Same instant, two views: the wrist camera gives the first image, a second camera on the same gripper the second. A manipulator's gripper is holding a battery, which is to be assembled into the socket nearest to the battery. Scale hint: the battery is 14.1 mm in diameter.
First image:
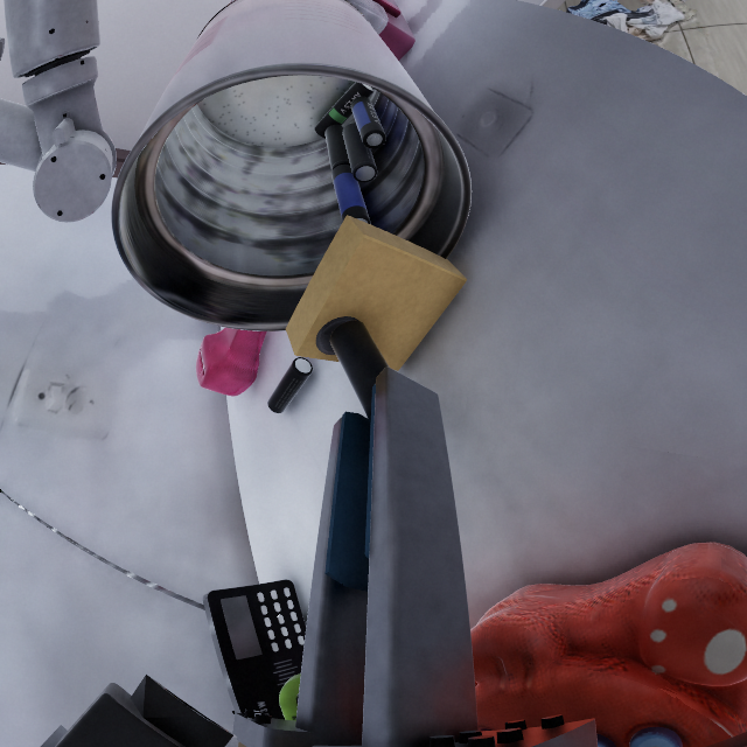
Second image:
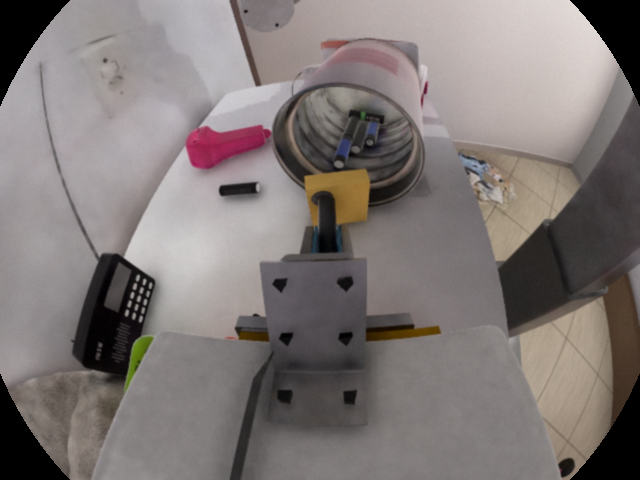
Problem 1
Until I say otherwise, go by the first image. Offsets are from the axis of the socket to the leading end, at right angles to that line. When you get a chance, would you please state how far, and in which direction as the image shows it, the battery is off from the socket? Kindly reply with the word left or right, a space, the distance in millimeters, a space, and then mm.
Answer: right 2.9 mm
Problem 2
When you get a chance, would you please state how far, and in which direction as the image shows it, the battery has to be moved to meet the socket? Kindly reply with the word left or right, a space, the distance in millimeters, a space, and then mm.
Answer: left 2.9 mm
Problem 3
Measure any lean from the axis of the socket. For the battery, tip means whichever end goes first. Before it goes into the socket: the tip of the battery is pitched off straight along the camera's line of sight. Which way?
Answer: Toward the lens
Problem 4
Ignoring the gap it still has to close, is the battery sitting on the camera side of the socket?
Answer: Yes
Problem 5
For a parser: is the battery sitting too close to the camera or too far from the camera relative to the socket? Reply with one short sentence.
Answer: It is too close to the camera.
